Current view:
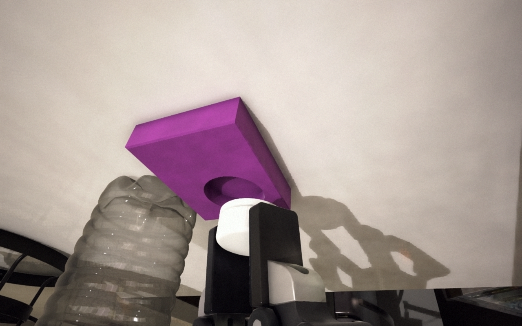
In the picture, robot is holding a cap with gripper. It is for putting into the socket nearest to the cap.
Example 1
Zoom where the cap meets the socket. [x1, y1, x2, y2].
[160, 80, 390, 310]
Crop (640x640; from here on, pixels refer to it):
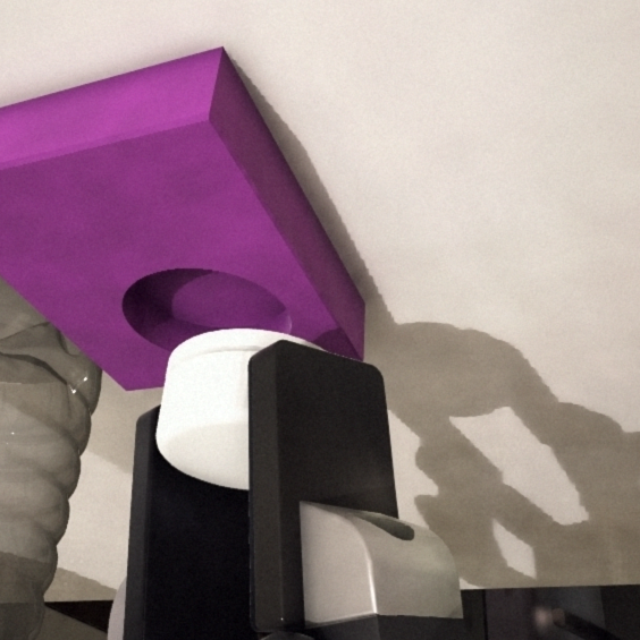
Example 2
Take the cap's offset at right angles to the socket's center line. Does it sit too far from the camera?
No.
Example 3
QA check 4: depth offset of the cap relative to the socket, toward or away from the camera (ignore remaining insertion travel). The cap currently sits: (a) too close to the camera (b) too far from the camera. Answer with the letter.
a
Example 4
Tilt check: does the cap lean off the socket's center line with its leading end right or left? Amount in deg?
0°
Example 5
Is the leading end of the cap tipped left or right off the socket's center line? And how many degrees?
0°
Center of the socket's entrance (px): (206,318)
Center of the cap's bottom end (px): (257,375)
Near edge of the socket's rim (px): (211,270)
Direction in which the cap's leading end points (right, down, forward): [0.08, -0.78, 0.62]
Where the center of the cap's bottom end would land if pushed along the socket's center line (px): (271,257)
